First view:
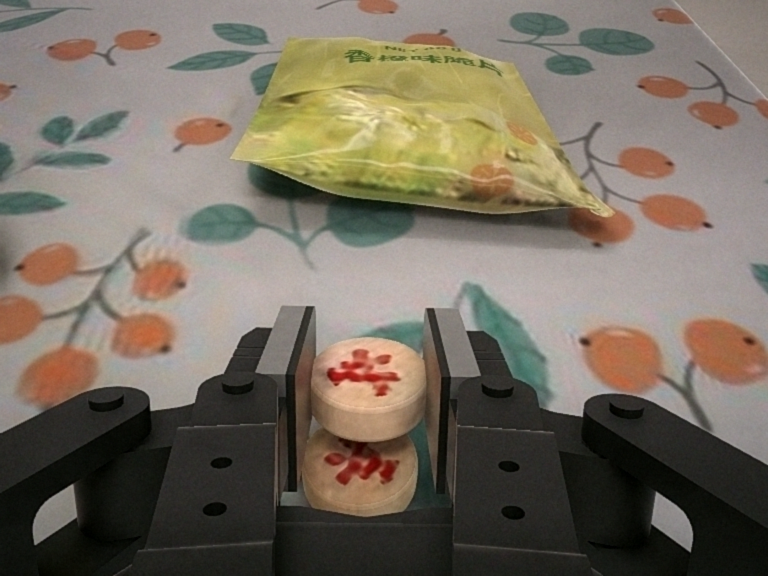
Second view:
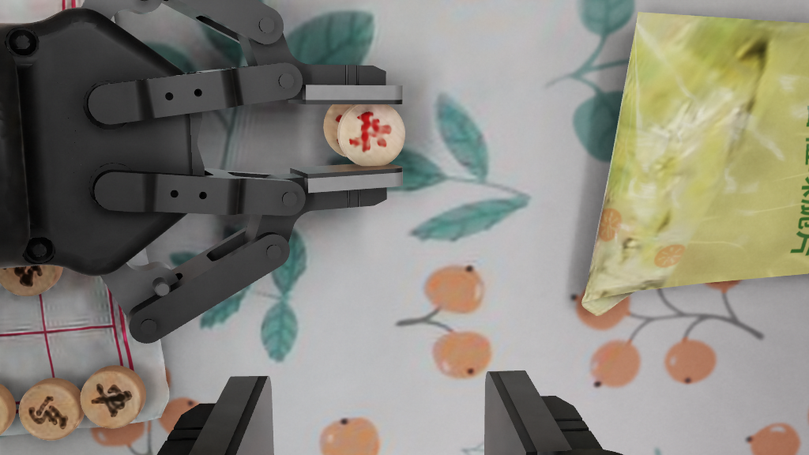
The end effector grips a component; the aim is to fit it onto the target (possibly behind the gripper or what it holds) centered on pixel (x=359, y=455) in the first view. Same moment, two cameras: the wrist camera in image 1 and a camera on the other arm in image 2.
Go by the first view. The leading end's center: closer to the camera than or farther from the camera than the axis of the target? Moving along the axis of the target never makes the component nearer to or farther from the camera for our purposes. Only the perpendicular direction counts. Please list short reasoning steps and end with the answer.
Leading end at [368, 405], target at [359, 455]
Gap along the axis ≈ 9.6 mm
Pushed straight on, it lands at [368, 434]
Its miss has a component of 20.5 px farther from the camera
Scale that way ≈ 3.7 px/mm
Offset = 20.5 / 3.7 = 5.5 mm
=> Farther
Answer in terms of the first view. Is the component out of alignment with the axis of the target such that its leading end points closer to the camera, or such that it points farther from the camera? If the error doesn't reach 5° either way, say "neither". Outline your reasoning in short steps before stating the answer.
If it were straight, the component would be seen about 42° from end-on
It's seen about 51° from end-on
Its rear end leans 51 - 42 = 9° farther from the camera, so its leading end points closer to the camera
=> Closer
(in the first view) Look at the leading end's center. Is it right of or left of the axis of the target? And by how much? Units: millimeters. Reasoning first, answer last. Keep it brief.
Leading end at [368, 405], target at [359, 455]
Gap along the axis ≈ 9.6 mm
Pushed straight on, it lands at [368, 434]
Its miss has a component of 8.9 px right
Scale that way ≈ 4.65 px/mm
Offset = 8.9 / 4.65 = 1.9 mm
=> 1.9 mm right
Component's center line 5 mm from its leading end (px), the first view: [368, 386]
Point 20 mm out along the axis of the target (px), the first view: [359, 390]
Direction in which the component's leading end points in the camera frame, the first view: [-0.02, 0.86, 0.51]
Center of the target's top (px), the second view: [355, 127]
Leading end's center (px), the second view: [369, 133]
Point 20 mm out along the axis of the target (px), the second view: [354, 130]
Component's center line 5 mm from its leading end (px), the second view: [371, 134]
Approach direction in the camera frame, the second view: [-0.04, -0.17, 0.98]
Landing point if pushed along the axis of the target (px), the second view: [369, 131]
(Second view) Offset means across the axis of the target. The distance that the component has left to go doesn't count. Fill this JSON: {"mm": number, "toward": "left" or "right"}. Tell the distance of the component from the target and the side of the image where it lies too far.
{"mm": 5.6, "toward": "right"}
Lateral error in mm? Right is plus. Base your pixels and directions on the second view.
5.6 mm
